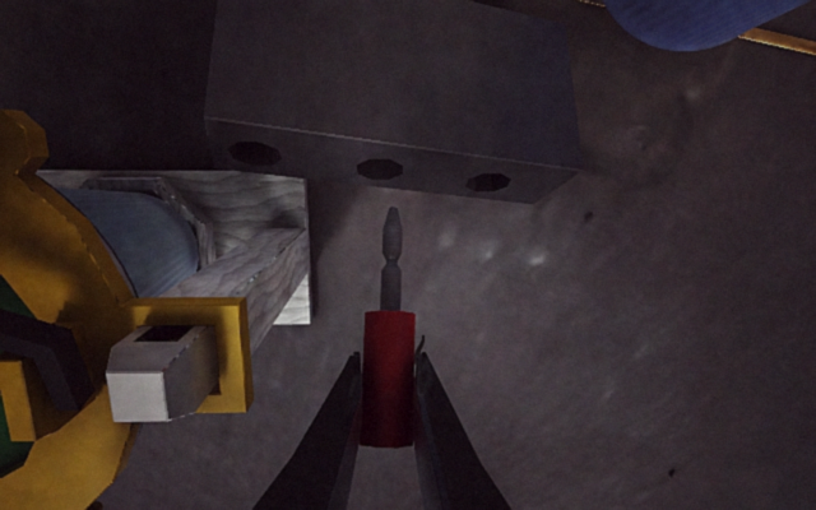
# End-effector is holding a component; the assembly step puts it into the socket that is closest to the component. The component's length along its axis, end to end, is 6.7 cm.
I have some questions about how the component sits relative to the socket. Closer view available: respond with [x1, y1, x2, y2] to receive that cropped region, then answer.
[170, 10, 550, 390]
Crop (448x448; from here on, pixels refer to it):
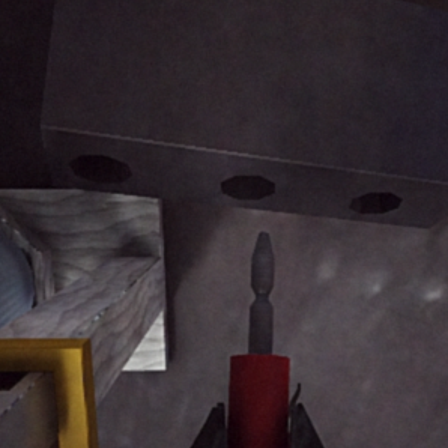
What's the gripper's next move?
Move the component 4.3 mm to the left and 10.4 mm further from the camera. Then push it straight in.
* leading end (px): (263, 232)
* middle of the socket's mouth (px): (248, 188)
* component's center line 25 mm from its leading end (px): (261, 328)
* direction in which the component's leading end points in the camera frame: [0.02, -0.97, 0.26]
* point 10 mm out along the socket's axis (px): (247, 220)
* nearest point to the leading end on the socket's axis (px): (247, 246)
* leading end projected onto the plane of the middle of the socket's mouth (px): (263, 170)
